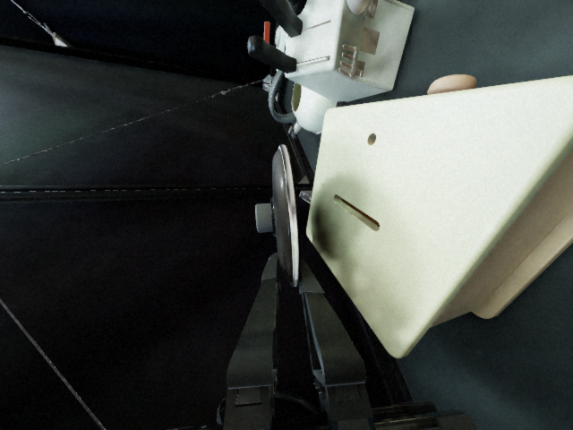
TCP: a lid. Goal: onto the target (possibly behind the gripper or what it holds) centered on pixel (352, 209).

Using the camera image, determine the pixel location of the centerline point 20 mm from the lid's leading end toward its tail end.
(268, 217)

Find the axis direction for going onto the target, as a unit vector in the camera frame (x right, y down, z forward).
[0.95, -0.07, 0.30]

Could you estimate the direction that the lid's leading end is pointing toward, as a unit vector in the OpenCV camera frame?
[0.99, -0.08, 0.07]

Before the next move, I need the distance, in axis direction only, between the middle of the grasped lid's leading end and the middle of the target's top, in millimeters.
43.3

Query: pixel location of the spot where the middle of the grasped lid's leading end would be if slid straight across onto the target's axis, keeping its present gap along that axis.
(303, 212)

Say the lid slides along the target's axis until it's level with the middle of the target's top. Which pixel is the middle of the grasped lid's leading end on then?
(331, 212)

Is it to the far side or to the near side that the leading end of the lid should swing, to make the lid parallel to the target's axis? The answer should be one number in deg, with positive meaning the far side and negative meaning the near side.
13

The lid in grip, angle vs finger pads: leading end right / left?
Right

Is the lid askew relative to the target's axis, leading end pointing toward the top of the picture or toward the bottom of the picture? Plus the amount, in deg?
1° up

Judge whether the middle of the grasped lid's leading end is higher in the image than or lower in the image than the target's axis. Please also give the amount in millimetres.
1.5 mm lower

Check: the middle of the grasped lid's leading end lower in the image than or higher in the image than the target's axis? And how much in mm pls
1.5 mm lower

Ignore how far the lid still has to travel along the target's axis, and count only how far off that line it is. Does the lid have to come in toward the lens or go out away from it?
in

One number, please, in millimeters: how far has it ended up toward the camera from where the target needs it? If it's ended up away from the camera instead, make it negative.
-32.1 mm
